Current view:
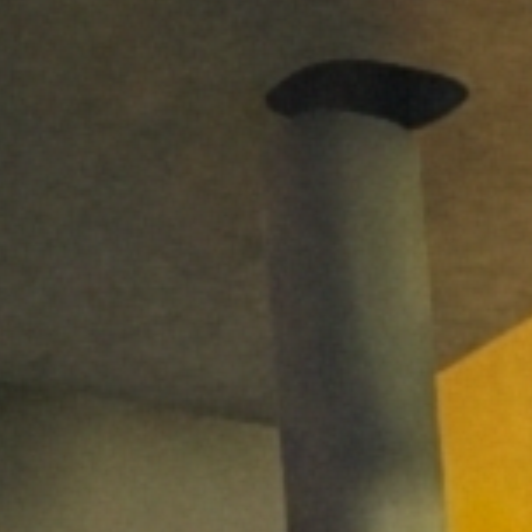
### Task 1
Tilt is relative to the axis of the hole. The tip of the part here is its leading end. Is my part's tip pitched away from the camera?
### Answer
Yes.

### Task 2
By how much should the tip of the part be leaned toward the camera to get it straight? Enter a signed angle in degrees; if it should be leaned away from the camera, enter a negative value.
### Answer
7.4°

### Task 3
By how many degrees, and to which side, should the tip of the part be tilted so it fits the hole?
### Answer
2.9° to the right

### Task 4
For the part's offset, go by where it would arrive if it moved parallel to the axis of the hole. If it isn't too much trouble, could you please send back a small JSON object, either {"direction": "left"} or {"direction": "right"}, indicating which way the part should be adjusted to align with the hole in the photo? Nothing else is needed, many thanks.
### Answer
{"direction": "right"}

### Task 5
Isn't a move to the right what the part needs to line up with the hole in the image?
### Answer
Yes

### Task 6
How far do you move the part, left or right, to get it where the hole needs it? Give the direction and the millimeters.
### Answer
2.2 mm right
